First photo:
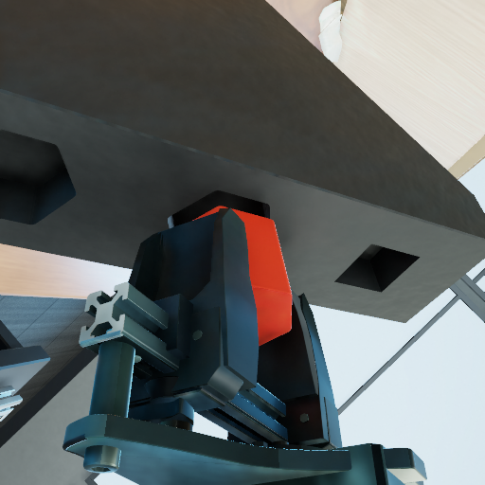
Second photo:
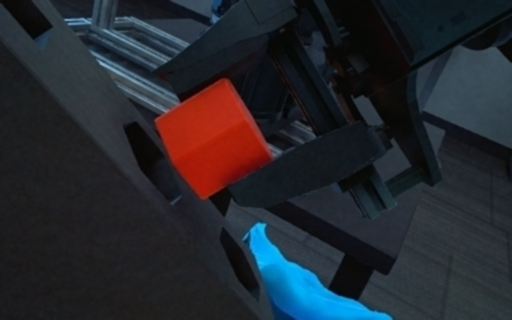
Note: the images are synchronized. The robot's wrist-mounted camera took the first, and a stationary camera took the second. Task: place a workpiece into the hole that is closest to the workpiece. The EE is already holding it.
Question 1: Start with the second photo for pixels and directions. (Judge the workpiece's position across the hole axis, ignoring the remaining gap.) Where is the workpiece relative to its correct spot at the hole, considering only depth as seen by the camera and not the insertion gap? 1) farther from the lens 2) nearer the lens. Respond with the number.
2
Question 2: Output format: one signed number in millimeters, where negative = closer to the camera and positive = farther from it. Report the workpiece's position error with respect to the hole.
-2.3
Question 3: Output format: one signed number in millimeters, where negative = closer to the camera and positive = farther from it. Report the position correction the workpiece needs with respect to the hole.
2.3
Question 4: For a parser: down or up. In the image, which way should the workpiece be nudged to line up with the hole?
up
